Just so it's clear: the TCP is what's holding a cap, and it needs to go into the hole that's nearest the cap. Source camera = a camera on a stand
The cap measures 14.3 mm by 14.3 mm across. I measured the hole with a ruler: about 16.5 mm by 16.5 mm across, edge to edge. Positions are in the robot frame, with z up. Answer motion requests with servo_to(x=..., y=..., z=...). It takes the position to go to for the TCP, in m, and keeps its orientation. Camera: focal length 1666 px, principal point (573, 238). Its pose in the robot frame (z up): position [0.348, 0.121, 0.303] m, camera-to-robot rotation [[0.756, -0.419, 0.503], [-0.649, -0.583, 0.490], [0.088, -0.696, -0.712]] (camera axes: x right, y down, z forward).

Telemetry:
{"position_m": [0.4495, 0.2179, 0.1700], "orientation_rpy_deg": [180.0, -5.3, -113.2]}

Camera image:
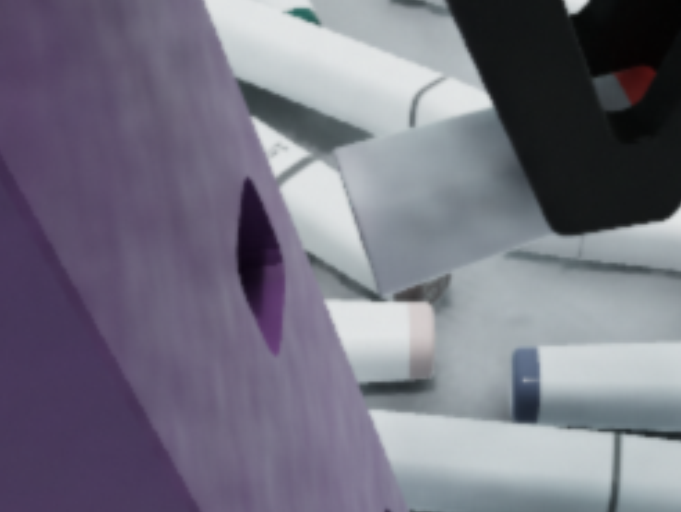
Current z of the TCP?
0.1700
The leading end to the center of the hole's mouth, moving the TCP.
servo_to(x=0.4387, y=0.2204, z=0.1677)
